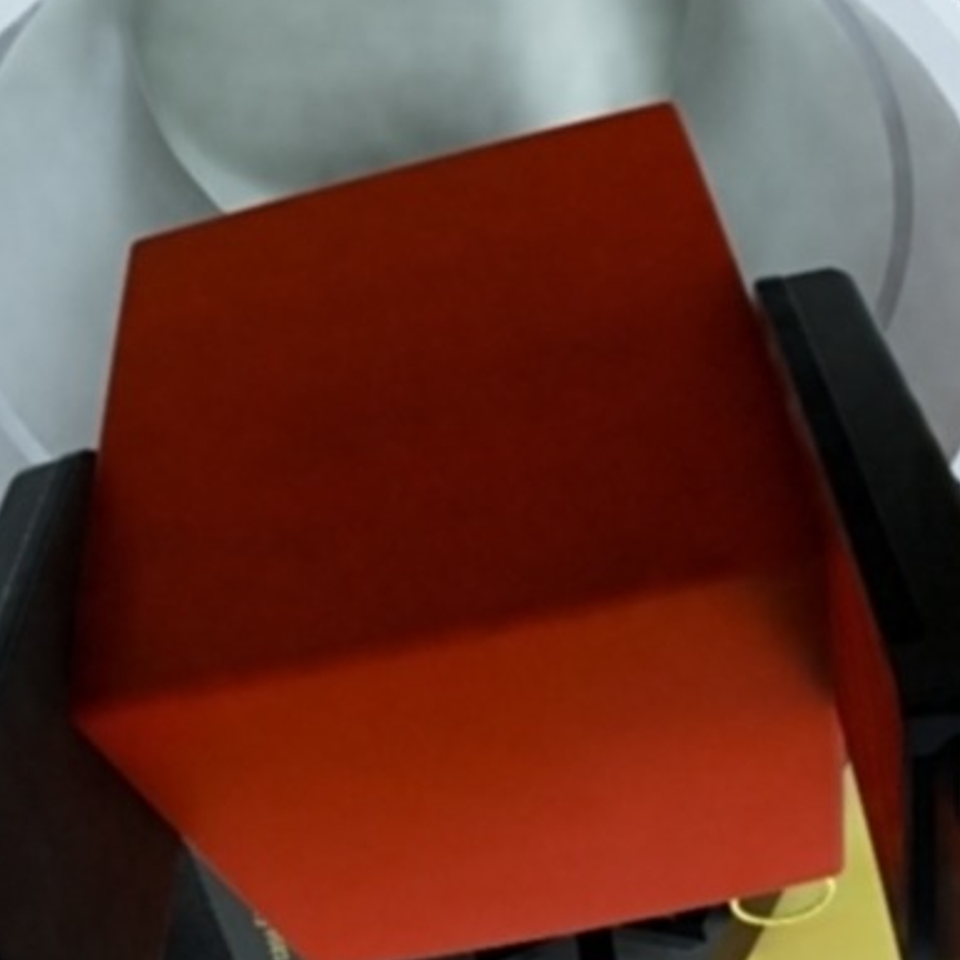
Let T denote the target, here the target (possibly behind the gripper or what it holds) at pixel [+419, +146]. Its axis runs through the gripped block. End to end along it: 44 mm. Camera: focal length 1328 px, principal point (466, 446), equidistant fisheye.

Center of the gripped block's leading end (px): (463, 363)
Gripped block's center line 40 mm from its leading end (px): (512, 771)
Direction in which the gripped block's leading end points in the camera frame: [-0.08, -0.72, 0.69]
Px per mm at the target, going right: 9.9
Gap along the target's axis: 29.0 mm
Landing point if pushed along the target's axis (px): (443, 178)
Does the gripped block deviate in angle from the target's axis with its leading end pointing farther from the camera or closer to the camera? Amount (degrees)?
Closer, 1.5°
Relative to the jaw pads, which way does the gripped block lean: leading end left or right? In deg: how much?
Left, 0.7°
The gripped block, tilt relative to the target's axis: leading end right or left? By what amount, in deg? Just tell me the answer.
Left, 0.5°
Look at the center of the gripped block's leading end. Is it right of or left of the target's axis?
Right
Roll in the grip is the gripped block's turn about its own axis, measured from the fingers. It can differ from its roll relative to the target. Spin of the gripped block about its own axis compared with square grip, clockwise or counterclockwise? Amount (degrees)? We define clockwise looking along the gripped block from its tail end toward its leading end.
Clockwise, 0.6°
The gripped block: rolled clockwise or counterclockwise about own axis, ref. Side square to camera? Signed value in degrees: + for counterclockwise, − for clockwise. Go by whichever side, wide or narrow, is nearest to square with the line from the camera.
9.2
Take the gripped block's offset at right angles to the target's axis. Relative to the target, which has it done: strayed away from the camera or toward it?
away
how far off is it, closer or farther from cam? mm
farther, 4.2 mm
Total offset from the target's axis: 4.6 mm
